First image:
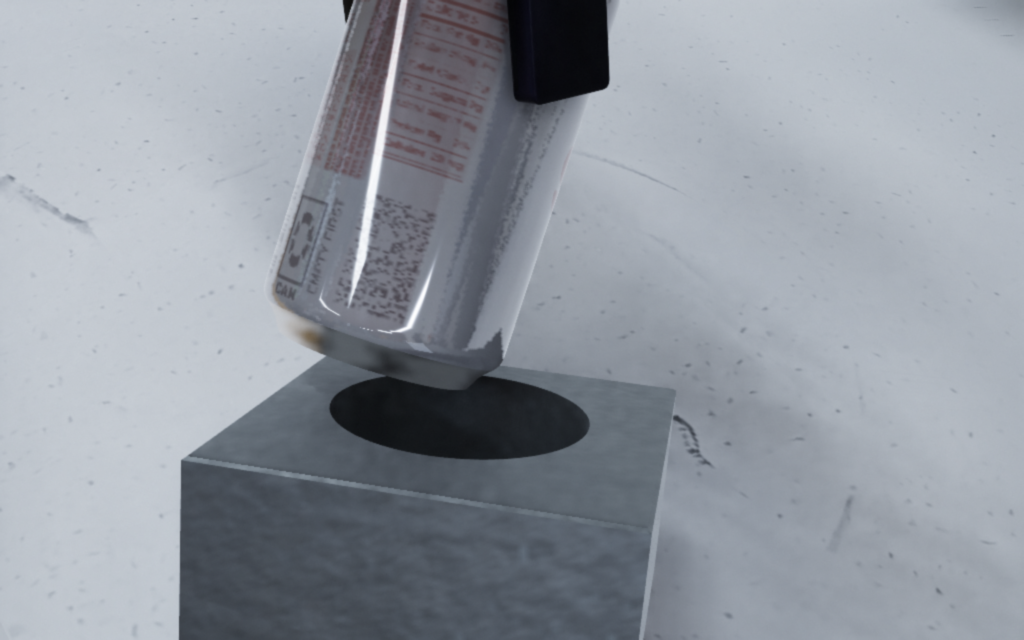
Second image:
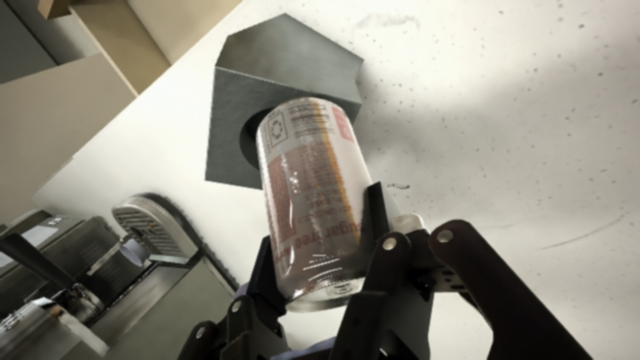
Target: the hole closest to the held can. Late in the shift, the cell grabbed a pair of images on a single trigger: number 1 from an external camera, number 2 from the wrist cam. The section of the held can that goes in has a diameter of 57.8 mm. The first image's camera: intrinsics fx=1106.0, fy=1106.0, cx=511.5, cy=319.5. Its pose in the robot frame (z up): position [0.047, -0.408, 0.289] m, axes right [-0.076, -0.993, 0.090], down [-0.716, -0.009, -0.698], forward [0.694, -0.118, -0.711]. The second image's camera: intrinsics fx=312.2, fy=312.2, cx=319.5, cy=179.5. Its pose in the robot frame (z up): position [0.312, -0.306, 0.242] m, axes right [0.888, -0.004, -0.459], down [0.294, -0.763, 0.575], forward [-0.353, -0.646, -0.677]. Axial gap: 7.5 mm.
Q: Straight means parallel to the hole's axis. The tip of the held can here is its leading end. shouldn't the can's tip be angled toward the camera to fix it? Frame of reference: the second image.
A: no
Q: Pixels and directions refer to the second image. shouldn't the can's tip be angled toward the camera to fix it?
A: no
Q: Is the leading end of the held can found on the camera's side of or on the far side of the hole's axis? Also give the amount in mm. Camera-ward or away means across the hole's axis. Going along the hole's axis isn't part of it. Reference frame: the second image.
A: Camera's side, 20.8 mm
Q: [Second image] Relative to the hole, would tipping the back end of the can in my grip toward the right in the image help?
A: No
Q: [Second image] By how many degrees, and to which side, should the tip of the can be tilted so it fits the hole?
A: 10° to the right
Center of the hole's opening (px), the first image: (460, 411)
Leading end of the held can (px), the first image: (373, 359)
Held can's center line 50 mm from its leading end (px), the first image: (439, 154)
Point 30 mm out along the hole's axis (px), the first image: (470, 282)
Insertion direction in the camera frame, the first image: [-0.08, 0.97, 0.24]
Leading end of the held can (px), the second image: (301, 125)
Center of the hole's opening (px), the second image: (283, 144)
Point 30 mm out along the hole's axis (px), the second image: (282, 173)
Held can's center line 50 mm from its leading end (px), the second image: (318, 192)
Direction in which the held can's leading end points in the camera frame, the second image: [-0.22, -0.82, 0.52]
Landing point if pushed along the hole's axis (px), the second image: (300, 118)
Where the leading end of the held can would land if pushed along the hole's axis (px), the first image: (371, 389)
